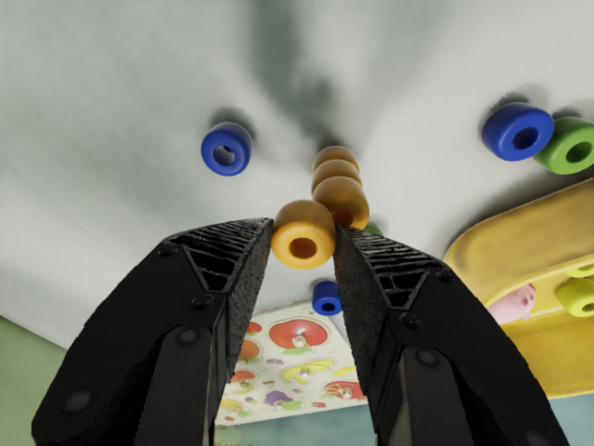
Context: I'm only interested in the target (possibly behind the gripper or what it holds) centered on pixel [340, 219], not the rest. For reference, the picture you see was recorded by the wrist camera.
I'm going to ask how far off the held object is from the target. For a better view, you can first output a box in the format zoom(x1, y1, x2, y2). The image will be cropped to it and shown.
zoom(180, 120, 410, 350)
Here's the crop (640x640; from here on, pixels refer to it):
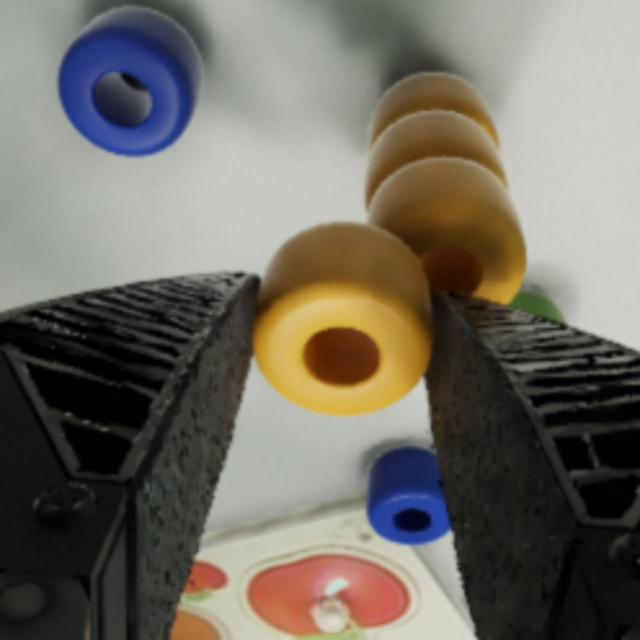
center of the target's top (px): [446, 276]
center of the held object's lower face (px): [344, 283]
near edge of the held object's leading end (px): [338, 216]
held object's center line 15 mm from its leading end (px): [342, 340]
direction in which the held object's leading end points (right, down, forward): [0.05, -0.59, 0.81]
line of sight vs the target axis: 36 degrees
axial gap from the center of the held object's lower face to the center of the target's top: 1.1 mm
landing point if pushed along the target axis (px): [344, 279]
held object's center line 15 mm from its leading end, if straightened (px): [342, 341]
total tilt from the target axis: 1 degree
